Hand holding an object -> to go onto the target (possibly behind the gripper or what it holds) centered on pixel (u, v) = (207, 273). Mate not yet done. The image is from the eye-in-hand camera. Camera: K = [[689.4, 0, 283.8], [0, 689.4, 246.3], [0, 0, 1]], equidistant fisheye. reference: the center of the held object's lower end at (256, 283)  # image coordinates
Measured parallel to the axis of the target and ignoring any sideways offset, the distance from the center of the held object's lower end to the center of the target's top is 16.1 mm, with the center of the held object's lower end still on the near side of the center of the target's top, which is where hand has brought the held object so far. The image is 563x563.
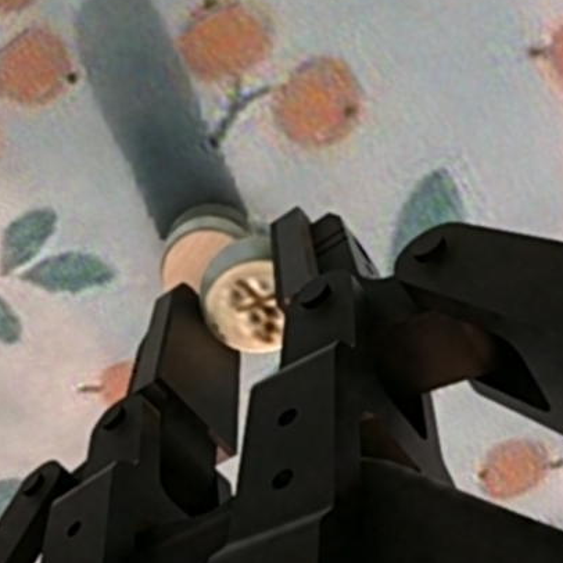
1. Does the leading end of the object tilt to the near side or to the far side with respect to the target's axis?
near side
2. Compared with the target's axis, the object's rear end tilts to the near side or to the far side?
far side
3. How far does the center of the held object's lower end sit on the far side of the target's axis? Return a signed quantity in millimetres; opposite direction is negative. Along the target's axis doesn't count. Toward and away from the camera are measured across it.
-4
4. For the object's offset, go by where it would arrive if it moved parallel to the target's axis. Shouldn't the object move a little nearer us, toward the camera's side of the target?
No
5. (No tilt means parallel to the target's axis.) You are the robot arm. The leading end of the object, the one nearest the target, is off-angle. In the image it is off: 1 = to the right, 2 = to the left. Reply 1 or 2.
2
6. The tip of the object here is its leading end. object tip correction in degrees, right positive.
4
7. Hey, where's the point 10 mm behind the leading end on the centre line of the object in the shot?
(258, 307)
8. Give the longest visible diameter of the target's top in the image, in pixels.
98
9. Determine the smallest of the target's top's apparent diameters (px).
91
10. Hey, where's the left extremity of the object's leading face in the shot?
(202, 279)
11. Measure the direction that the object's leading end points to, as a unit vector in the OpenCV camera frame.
[-0.08, -0.46, 0.89]
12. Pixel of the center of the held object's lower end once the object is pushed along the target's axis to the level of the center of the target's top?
(256, 260)
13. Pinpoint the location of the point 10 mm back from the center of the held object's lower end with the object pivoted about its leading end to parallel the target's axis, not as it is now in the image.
(256, 299)
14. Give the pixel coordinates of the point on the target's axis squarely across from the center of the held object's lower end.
(203, 297)
